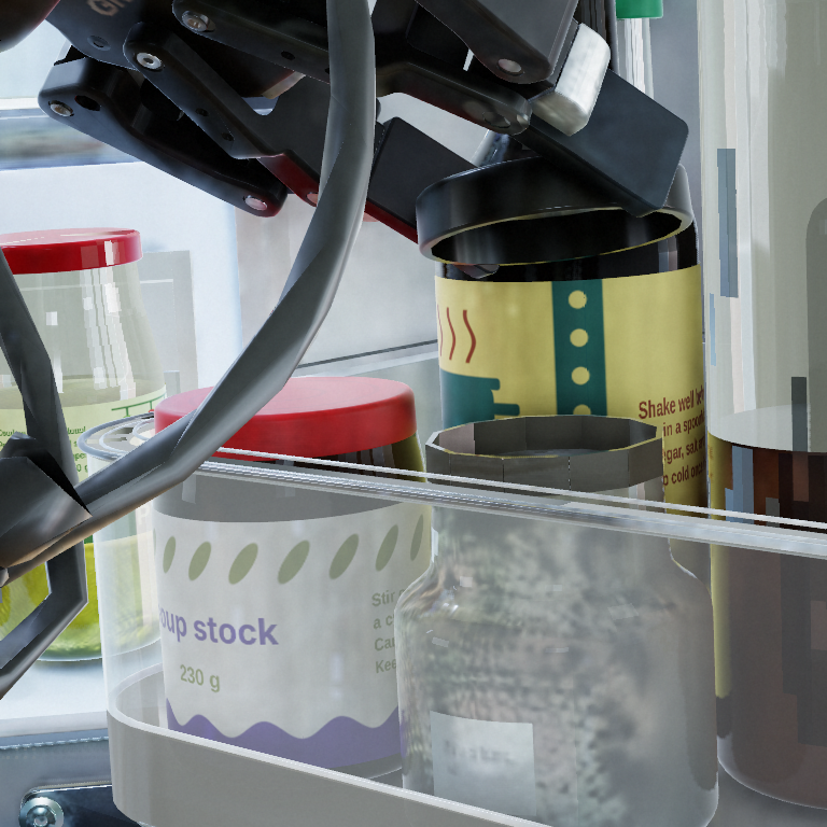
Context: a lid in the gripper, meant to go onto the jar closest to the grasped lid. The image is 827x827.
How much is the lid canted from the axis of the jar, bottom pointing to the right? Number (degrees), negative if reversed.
4
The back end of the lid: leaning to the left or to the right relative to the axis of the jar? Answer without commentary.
Left
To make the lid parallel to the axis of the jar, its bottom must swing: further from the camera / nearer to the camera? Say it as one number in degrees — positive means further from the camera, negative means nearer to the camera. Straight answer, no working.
16
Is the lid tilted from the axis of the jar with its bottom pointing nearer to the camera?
Yes
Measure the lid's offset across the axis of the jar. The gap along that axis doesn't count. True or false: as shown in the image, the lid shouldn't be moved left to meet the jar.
False
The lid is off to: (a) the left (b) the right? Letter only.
b
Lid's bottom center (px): [555, 238]
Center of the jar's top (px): [545, 434]
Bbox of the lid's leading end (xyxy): [419, 206, 692, 266]
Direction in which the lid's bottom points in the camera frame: [0.10, 0.99, -0.11]
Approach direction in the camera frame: [0.05, 0.98, 0.17]
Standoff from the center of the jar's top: 42.5 mm
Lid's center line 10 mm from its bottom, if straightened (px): [554, 191]
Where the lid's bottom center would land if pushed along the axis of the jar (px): [562, 433]
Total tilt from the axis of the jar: 16°
